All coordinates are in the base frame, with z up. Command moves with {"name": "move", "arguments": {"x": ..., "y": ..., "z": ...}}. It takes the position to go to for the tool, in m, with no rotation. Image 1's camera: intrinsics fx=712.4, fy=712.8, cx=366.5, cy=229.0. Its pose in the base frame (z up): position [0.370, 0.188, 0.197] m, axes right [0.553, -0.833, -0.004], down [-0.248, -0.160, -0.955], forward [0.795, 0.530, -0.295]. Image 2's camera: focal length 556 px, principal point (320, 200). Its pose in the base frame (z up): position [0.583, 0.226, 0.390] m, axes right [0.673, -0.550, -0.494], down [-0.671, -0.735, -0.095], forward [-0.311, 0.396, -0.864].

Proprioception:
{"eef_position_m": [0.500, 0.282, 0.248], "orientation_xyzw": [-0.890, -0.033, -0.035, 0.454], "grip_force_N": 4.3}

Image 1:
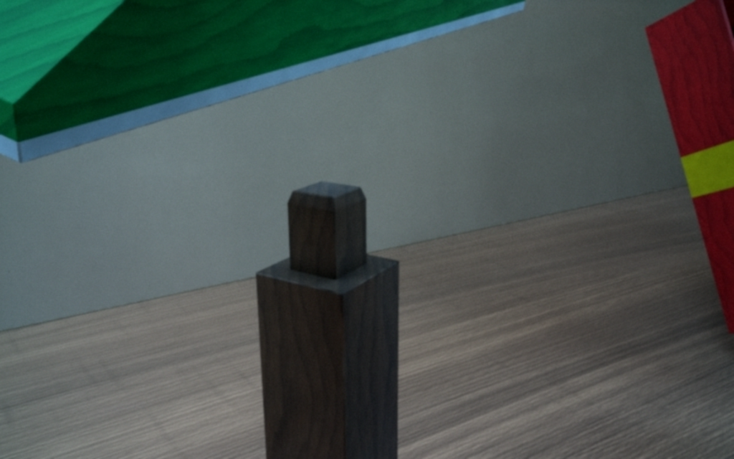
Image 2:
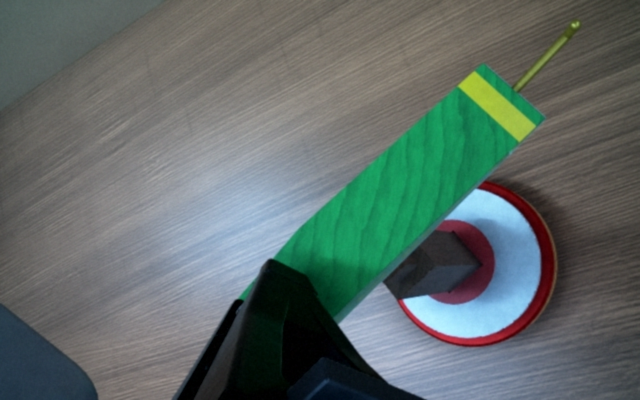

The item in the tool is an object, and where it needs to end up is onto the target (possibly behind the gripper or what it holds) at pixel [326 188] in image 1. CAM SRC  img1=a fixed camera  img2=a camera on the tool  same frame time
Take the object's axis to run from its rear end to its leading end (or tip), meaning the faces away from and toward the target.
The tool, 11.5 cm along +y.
{"name": "move", "arguments": {"x": 0.500, "y": 0.397, "z": 0.248}}
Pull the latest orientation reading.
[-0.890, -0.033, -0.035, 0.454]
